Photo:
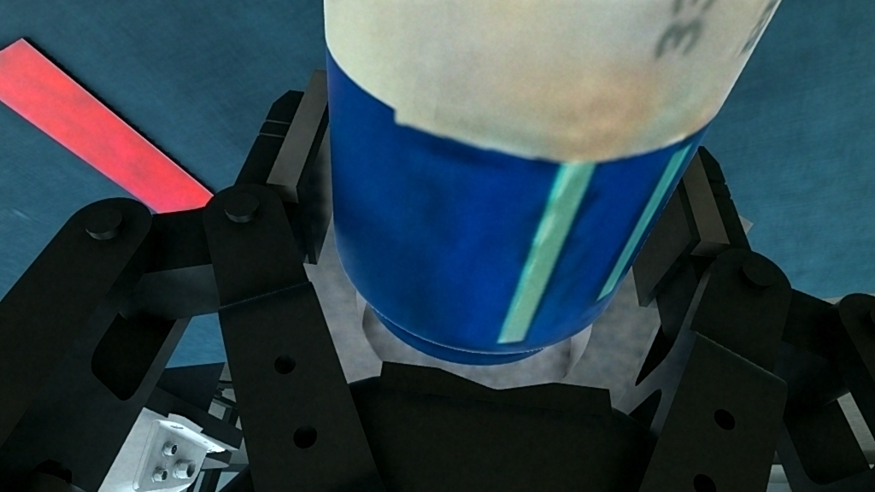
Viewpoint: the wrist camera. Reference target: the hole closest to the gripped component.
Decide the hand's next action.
Tilt the gripped component's back end 11 degrees to the near side, pivoting on its leading end. Move the gripped component 3 mm right and 6 mm to the far side. Then guide it straight in.
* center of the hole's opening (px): (475, 289)
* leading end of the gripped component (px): (468, 272)
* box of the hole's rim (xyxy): [356, 197, 593, 407]
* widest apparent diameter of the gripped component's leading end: 216 px
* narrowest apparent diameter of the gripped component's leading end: 159 px
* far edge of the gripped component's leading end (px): (484, 206)
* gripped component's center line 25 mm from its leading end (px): (486, 196)
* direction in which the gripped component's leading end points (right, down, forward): [-0.11, 0.70, 0.71]
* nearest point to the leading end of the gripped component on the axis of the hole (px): (483, 256)
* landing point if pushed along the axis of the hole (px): (462, 304)
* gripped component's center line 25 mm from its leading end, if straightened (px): (481, 211)
